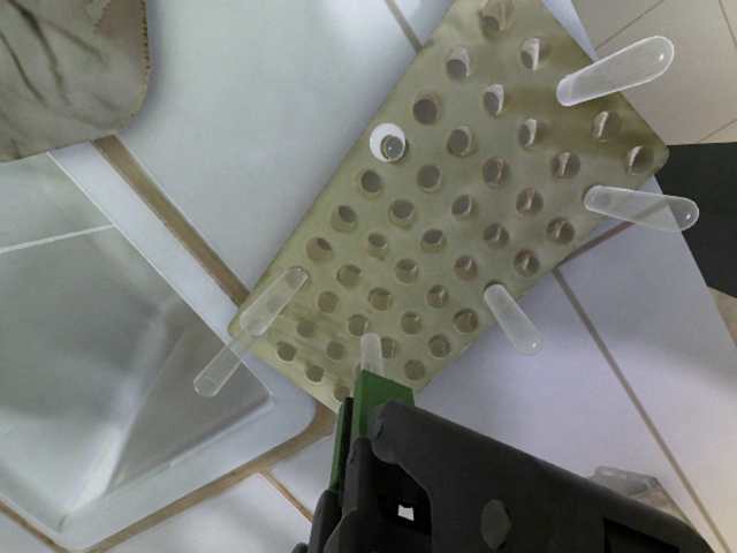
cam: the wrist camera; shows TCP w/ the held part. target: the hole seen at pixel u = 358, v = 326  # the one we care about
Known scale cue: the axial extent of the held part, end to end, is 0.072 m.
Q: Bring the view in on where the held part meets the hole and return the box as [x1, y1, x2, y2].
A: [310, 280, 430, 400]
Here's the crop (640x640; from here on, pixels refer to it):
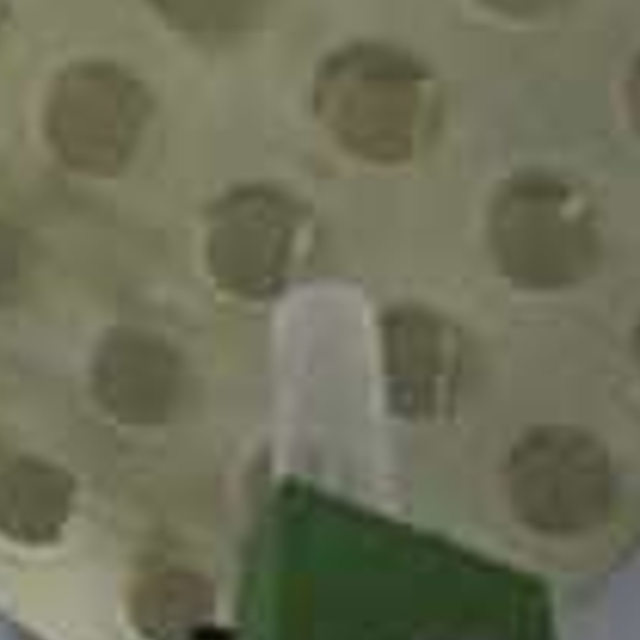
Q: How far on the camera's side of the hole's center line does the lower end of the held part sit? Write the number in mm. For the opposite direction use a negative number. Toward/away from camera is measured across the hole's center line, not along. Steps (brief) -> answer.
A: Leading end at (323, 326), hole at (258, 250)
Gap along the axis ≈ 1.3 mm
Pushed straight in, it lands at (324, 320)
Its miss has a component of 53.7 px farther from the camera
Scale that way ≈ 8.33 px/mm
Offset = 53.7 / 8.33 = 6.4 mm
Answer: -6.4
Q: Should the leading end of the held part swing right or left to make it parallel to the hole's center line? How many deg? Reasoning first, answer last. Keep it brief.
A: Leading end at (323, 326)
20 mm back along its center line: (331, 438)
If it were straight, that would be at (305, 436)
The difference has a component of 25.9 px right
At about 10.57 px/mm, that's 25.9 / 10.57 = 2.5 mm
Its tail end leans asin(2.5 / 20) = 7° that way, so its leading end points left
Answer: Right, 7°
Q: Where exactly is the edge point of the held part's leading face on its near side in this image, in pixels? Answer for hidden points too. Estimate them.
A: (334, 279)
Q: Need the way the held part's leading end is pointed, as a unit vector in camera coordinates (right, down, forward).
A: [-0.03, -0.35, 0.94]
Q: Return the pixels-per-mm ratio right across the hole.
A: 9.5
